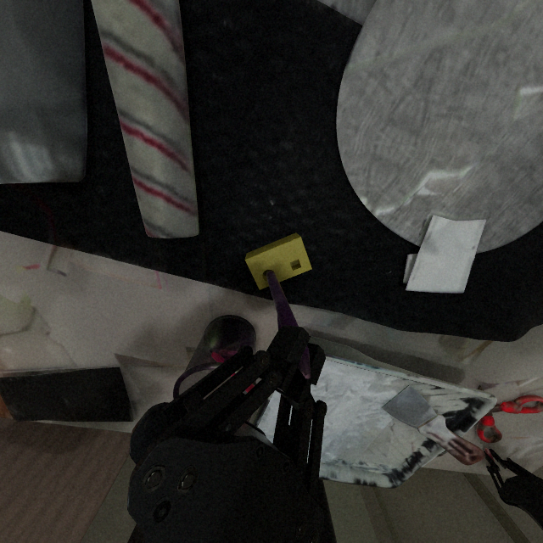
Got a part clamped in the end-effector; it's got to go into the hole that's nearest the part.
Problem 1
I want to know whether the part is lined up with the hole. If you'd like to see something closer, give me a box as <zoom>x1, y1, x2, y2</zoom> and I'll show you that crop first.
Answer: <zoom>240, 220, 340, 320</zoom>
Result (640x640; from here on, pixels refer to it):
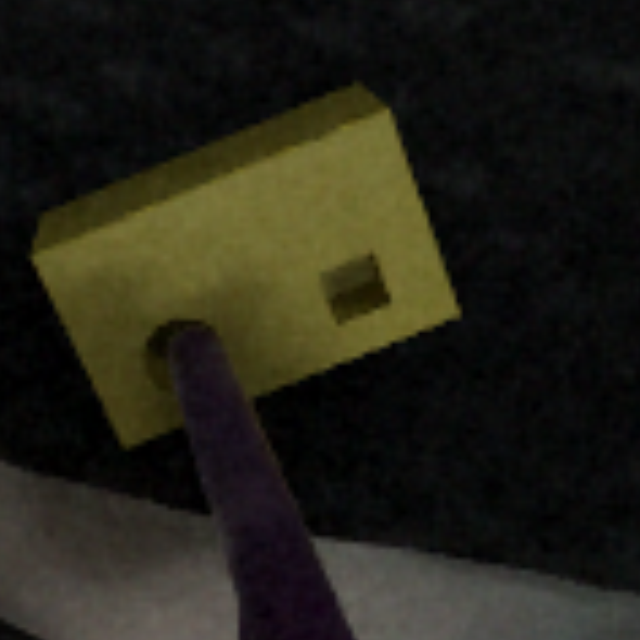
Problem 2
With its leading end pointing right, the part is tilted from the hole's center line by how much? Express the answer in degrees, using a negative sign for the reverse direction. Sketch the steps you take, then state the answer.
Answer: Leading end at (194, 349)
50 mm back along its center line: (234, 466)
If it were straight, that would be at (211, 470)
The difference has a component of 23.4 px right
At about 6.69 px/mm, that's 23.4 / 6.69 = 3.5 mm
Its tail end leans asin(3.5 / 50) = 4° that way, so its leading end points left
So: -4
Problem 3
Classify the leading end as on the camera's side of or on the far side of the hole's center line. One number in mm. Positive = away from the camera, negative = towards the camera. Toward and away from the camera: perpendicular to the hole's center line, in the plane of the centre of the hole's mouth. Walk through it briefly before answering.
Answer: Leading end at (194, 349), hole at (184, 357)
Gap along the axis ≈ 1.6 mm
Pushed straight in, it lands at (194, 346)
Its miss has a component of 10.0 px towards the camera
Scale that way ≈ 4.86 px/mm
Offset = 10.0 / 4.86 = 2.1 mm
So: -2.1
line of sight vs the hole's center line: 22°
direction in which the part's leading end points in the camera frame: [-0.12, -0.34, 0.93]
